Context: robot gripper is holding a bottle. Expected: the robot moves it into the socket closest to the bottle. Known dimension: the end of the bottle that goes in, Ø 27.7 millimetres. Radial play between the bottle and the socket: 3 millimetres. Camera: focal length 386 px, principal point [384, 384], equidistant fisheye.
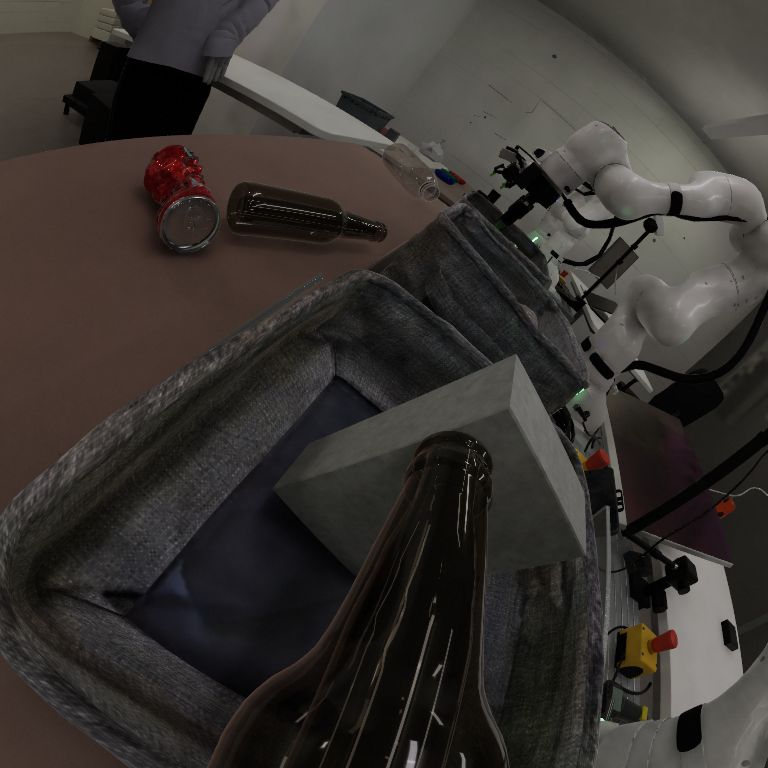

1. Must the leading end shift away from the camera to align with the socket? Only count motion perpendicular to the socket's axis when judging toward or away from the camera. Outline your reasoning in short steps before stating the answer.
Leading end at [453, 459], socket at [446, 494]
Gap along the axis ≈ 1.5 mm
Pushed straight in, it lands at [454, 456]
Its miss has a component of 38.5 px toward the camera
Scale that way ≈ 2.08 px/mm
Offset = 38.5 / 2.08 = 18.5 mm
Final answer: Yes
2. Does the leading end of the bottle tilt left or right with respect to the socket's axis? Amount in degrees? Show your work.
Leading end at [453, 459]
50 mm back along its center line: [421, 594]
If it were straight, that would be at [406, 591]
The difference has a component of 15.2 px right
At about 4.23 px/mm, that's 15.2 / 4.23 = 3.6 mm
Its rear end leans asin(3.6 / 50) = 4° that way, so its leading end points left
Final answer: Left, 4 degrees
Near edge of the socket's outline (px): [457, 461]
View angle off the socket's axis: 47 degrees
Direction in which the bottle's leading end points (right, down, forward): [0.28, -0.49, 0.82]
